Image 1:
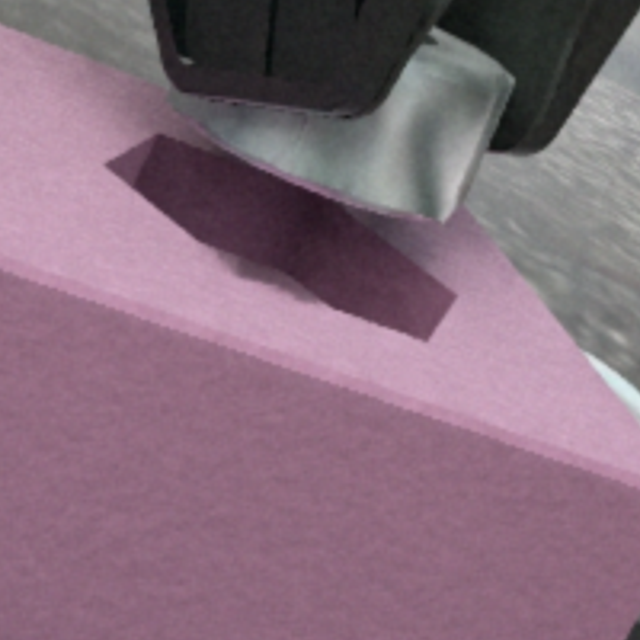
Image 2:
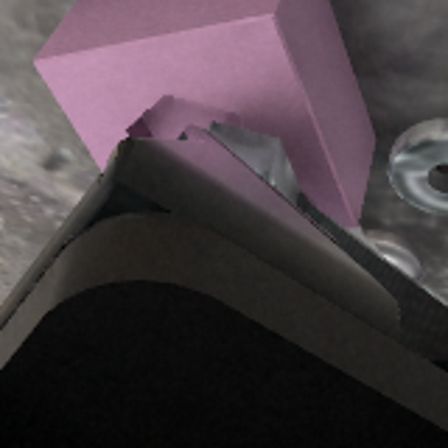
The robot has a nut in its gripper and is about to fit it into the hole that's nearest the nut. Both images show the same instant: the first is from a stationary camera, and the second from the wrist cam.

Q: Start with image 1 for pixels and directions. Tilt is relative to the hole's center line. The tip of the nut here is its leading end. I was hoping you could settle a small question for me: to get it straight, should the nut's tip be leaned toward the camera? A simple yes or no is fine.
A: No
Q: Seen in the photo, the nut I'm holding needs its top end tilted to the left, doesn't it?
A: No
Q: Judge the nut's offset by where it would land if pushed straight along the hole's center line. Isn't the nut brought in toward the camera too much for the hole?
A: No
